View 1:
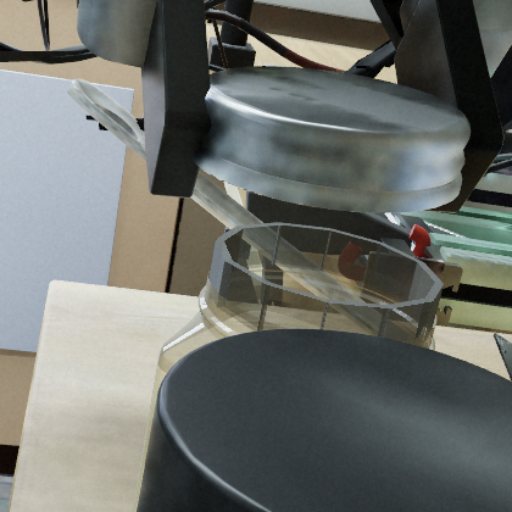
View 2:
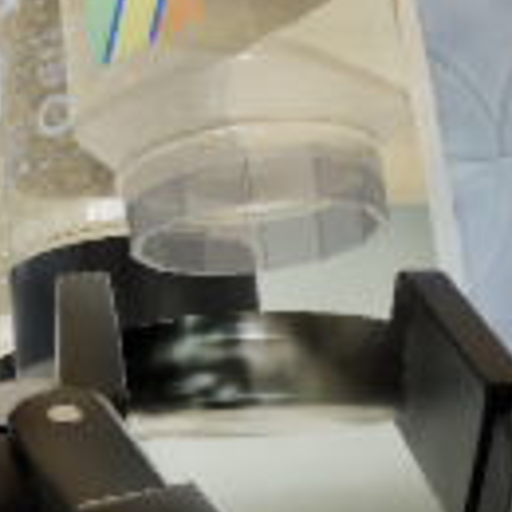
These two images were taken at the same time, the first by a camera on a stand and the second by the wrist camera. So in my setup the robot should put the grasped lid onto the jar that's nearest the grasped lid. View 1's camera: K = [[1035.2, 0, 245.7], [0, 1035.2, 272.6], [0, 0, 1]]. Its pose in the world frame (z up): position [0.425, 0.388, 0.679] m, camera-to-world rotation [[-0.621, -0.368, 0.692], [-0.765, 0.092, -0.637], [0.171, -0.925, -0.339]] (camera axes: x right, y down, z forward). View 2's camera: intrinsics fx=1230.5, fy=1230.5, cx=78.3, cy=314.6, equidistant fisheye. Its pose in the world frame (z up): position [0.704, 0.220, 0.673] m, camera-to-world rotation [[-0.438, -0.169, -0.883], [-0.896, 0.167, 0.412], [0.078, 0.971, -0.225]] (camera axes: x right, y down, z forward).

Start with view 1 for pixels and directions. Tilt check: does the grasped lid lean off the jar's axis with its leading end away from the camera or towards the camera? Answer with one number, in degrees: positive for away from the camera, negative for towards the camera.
3

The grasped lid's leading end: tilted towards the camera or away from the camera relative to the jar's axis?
Away

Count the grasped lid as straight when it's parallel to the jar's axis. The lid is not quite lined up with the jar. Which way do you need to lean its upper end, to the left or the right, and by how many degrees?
To the right, 2°

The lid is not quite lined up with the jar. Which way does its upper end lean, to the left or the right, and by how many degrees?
To the left, 2°

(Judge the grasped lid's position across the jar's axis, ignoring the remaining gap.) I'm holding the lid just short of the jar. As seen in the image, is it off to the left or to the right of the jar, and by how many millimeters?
To the left, 4.0 mm

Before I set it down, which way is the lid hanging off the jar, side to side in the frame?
Left
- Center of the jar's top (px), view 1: [328, 261]
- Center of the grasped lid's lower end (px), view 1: [323, 166]
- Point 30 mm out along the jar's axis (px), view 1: [366, 83]
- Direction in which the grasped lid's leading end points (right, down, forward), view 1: [-0.12, 0.92, 0.38]
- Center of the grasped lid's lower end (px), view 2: [250, 341]
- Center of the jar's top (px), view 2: [259, 240]
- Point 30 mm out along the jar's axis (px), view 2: [282, 444]
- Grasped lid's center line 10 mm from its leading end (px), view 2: [253, 412]
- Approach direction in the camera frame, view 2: [-0.08, -0.97, 0.22]
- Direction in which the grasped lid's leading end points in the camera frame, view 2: [-0.02, -0.98, 0.20]
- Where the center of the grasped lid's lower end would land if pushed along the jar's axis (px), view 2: [238, 237]
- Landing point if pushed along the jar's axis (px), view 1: [305, 254]

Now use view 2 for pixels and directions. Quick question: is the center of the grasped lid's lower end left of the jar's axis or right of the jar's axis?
Left

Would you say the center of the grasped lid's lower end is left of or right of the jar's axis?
Left
